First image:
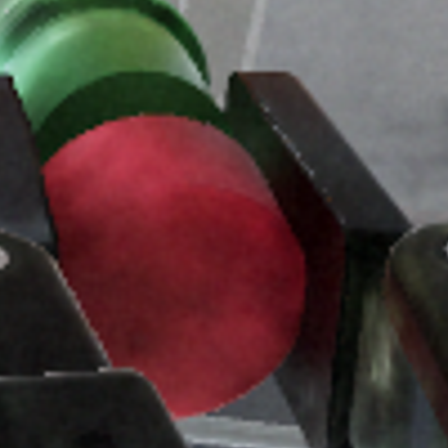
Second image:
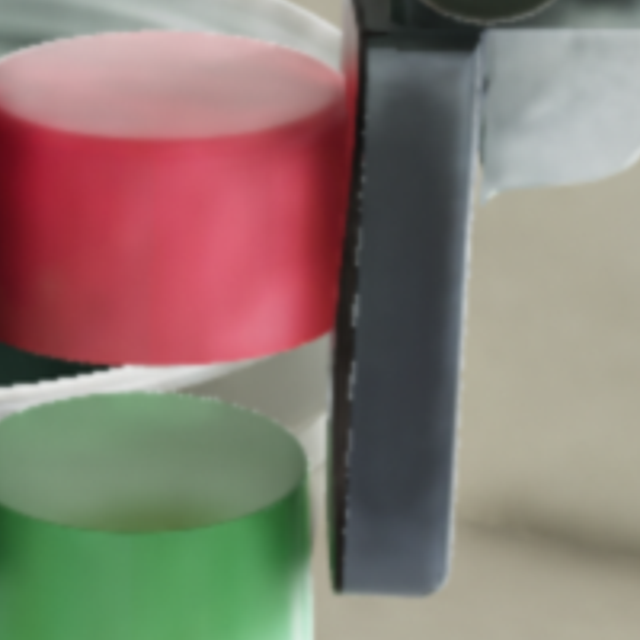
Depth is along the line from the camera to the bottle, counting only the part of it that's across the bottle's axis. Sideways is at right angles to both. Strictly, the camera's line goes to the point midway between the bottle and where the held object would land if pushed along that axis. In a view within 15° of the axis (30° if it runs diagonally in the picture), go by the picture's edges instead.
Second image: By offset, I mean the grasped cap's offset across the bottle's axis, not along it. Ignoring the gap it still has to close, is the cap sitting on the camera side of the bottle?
No

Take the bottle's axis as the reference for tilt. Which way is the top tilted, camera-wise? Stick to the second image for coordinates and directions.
Away from the camera.

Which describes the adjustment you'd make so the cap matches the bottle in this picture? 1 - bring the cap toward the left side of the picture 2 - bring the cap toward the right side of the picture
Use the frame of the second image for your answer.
1

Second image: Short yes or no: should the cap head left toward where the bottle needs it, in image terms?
Yes
